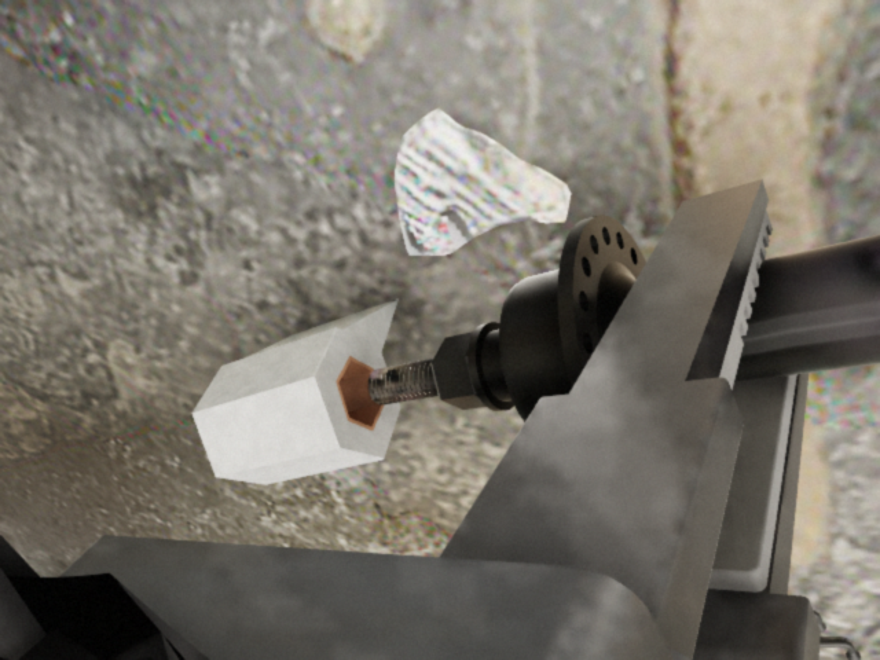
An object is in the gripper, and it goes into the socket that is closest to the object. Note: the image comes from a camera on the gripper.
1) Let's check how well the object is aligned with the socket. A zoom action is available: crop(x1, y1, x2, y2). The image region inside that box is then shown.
crop(220, 220, 600, 600)
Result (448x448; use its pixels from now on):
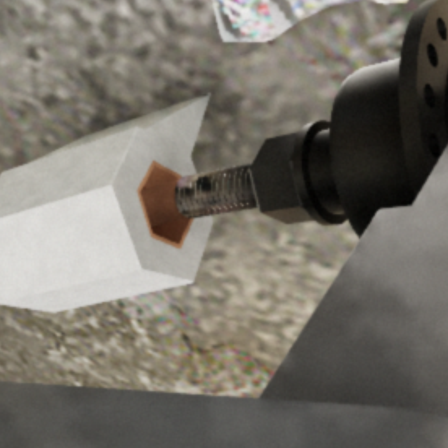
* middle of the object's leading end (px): [184, 197]
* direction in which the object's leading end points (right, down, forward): [-0.80, 0.18, 0.57]
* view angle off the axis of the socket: 55°
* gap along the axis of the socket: 6.4 mm
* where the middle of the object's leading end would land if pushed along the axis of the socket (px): [156, 205]
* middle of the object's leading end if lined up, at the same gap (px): [194, 197]

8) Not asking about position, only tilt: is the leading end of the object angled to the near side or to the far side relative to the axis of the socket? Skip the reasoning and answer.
far side

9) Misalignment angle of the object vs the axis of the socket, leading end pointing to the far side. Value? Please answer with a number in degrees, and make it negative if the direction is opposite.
7

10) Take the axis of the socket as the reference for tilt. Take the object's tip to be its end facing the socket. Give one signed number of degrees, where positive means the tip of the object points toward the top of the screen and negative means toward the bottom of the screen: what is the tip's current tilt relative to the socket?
4

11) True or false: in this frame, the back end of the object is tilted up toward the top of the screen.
False

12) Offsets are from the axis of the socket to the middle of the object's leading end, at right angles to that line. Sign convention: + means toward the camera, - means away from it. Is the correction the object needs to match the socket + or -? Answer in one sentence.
The correction is -.
